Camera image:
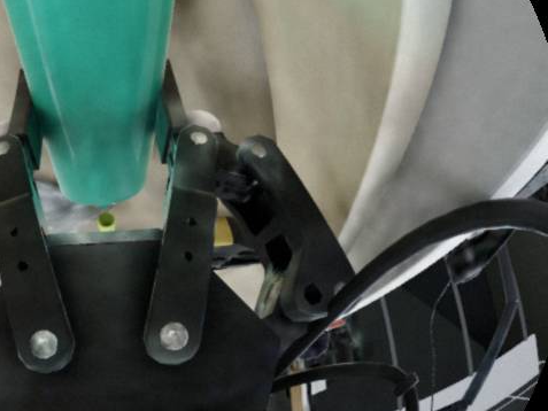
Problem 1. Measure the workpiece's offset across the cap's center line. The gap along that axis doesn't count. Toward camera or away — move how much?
4.1 mm toward the camera.
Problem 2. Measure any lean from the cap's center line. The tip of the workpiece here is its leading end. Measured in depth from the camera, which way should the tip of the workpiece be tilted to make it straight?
Toward the camera
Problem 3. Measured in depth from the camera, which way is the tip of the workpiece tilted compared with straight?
Away from the camera
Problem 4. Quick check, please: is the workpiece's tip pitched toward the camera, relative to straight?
No
